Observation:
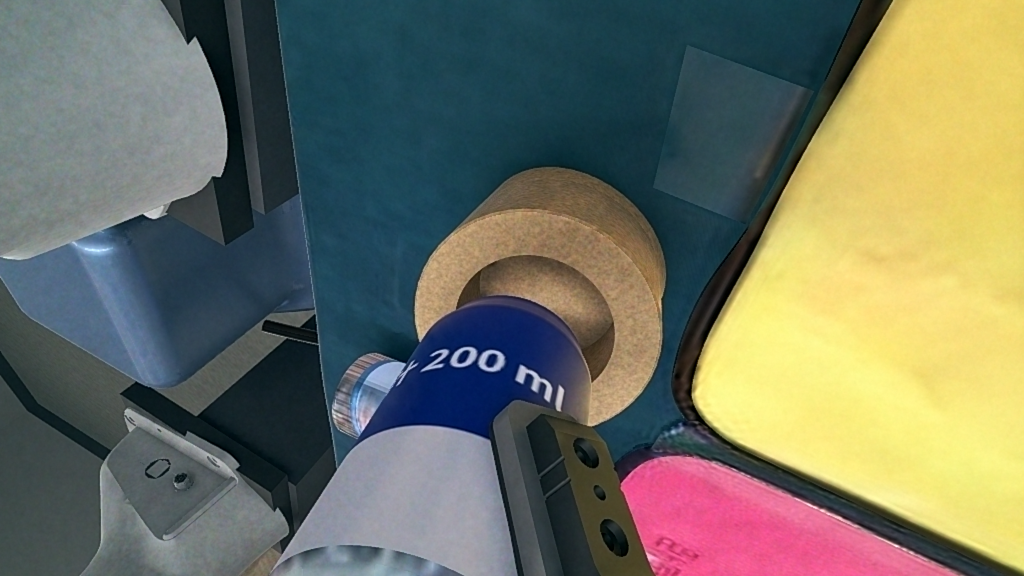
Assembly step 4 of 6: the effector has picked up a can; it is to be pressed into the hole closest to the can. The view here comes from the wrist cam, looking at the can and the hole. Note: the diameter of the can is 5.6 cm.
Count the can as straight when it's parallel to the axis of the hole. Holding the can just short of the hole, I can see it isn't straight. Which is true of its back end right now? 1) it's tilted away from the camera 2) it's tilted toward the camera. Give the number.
1

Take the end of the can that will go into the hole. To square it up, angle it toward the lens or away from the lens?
Away from the lens

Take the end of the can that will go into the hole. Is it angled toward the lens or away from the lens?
Toward the lens

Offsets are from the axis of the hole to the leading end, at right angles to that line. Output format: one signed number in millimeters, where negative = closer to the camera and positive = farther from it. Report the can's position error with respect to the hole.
5.6

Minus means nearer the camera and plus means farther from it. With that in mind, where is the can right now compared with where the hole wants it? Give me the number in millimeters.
+5.6 mm

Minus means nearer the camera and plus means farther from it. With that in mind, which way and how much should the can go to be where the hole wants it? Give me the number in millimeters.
-5.6 mm

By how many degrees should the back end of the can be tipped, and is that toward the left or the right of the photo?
2°, toward the left.

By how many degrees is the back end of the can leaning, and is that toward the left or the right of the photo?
2°, toward the right.

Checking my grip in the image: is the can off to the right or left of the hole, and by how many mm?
Left, 3.4 mm

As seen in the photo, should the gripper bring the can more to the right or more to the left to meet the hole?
It should bring it more to the right.

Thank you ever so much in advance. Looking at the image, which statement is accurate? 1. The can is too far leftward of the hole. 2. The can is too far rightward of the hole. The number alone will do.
1
